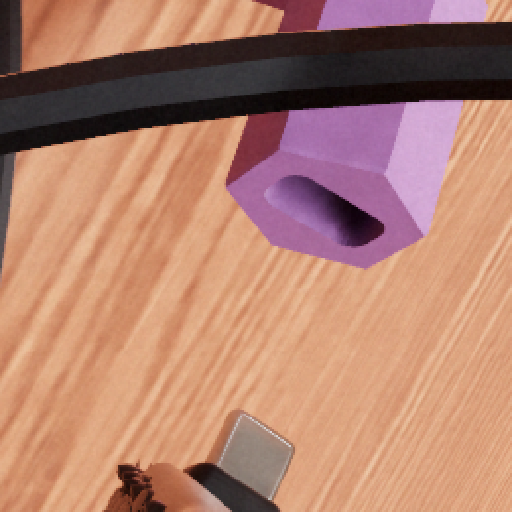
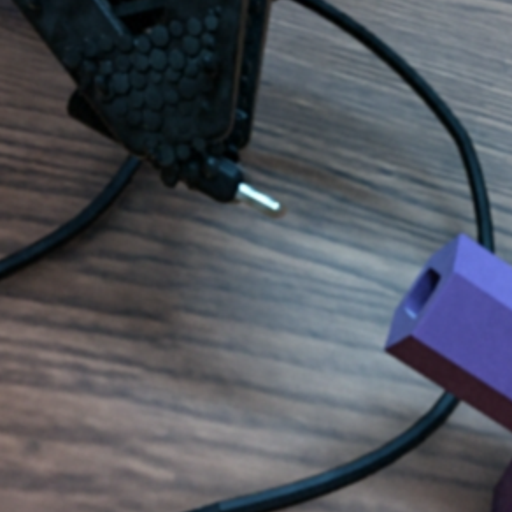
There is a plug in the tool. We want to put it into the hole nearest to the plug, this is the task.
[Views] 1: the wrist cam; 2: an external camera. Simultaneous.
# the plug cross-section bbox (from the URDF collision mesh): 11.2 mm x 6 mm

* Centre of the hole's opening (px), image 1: (324, 212)
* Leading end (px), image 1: (265, 426)
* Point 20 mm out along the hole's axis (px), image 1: (276, 371)
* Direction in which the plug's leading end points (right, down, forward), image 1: [0.42, -0.81, 0.40]
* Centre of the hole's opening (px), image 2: (422, 291)
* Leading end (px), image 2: (283, 214)
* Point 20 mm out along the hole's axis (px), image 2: (318, 223)
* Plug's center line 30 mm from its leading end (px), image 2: (111, 118)
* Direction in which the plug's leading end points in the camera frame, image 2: [0.87, 0.49, 0.04]
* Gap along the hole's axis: 25 mm
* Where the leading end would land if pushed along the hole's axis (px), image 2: (417, 302)
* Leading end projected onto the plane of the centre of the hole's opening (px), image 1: (326, 223)
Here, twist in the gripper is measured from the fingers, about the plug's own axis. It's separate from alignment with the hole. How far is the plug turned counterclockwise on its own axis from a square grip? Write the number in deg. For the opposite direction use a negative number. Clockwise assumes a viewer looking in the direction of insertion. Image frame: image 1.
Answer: -1
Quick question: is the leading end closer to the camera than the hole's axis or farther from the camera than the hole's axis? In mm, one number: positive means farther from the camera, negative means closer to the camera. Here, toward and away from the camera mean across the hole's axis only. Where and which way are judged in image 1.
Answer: 2
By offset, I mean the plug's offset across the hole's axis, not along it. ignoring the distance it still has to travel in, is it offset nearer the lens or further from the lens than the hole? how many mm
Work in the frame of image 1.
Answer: further from the lens, 2 mm
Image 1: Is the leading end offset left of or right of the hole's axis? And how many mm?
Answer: Right, 1 mm
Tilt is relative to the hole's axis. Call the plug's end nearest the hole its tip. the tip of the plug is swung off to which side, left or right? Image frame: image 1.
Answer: right
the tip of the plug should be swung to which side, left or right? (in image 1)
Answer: left
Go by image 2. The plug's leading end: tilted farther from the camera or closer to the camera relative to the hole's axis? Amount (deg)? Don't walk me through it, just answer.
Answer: Closer, 7 degrees
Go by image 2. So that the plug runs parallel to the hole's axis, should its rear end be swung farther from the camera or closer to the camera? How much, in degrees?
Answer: Closer, 7 degrees
